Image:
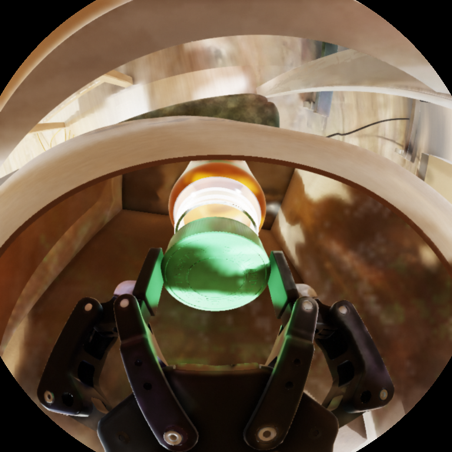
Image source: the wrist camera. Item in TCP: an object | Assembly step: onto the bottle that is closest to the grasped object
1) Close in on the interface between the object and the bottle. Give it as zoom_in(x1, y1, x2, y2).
zoom_in(140, 160, 300, 320)
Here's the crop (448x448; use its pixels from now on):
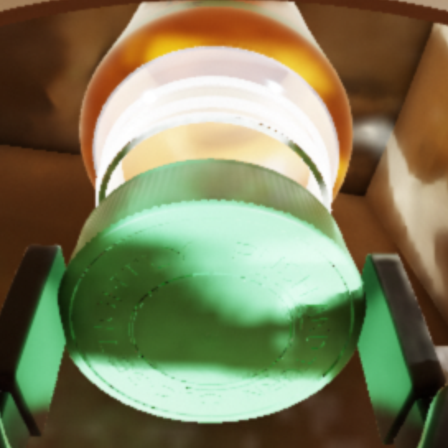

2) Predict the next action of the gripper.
Swing the object's back end 3 degrees away from the camera, pivoting on its leading end. Move the object 10 mm toward the camera. Then push it straight on.

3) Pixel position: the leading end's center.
(210, 281)

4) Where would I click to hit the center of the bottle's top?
(213, 224)

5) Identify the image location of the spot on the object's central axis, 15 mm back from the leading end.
(211, 324)

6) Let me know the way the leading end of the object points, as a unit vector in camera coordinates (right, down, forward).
[-0.06, -0.49, 0.87]

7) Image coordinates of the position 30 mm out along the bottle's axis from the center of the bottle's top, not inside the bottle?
(212, 309)

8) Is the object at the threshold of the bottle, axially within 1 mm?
No

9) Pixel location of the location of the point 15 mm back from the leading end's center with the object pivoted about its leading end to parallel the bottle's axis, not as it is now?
(210, 326)

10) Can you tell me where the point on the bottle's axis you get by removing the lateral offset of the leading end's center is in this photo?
(213, 251)

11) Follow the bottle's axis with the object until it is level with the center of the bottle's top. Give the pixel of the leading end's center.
(211, 254)
